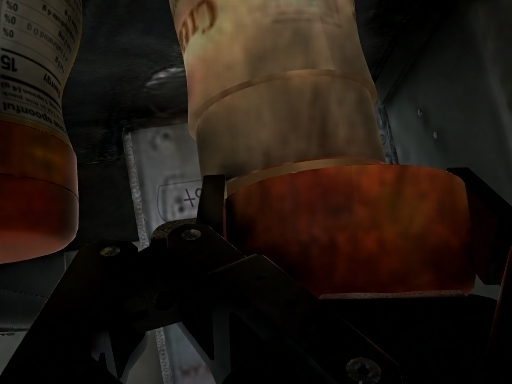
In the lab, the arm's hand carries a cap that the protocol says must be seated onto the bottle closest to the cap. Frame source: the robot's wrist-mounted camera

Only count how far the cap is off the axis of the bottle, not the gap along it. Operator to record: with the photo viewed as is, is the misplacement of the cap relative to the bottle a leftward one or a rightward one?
Rightward
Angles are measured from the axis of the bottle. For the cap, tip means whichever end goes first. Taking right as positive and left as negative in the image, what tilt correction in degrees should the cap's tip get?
-6.6°
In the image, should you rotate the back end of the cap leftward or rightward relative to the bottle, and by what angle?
Rightward, 6.6°
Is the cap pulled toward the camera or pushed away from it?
pulled
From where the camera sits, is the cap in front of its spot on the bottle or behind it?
in front
